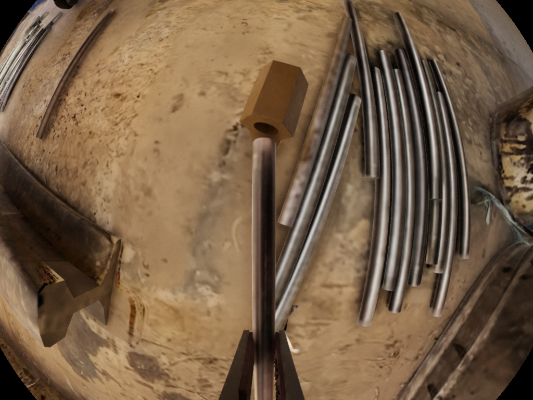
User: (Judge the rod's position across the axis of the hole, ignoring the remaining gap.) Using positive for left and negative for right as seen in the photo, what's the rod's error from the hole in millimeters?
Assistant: -1 mm
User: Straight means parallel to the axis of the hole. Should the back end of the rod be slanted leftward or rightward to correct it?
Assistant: It should be slanted leftward.
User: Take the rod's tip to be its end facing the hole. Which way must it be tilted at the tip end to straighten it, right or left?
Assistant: right
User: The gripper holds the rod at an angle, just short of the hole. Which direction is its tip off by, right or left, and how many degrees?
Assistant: Left, 17 degrees
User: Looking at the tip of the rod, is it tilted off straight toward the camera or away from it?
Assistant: Away
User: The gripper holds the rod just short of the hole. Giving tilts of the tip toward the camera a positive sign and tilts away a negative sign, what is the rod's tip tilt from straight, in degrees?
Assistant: -3°
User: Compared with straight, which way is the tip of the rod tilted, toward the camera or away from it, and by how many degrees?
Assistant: Away from the camera, 3°
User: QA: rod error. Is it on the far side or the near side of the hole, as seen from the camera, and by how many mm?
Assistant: Far side, 9 mm
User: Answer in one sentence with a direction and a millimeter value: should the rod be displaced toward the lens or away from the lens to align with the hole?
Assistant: It should be displaced 9 mm toward the lens.
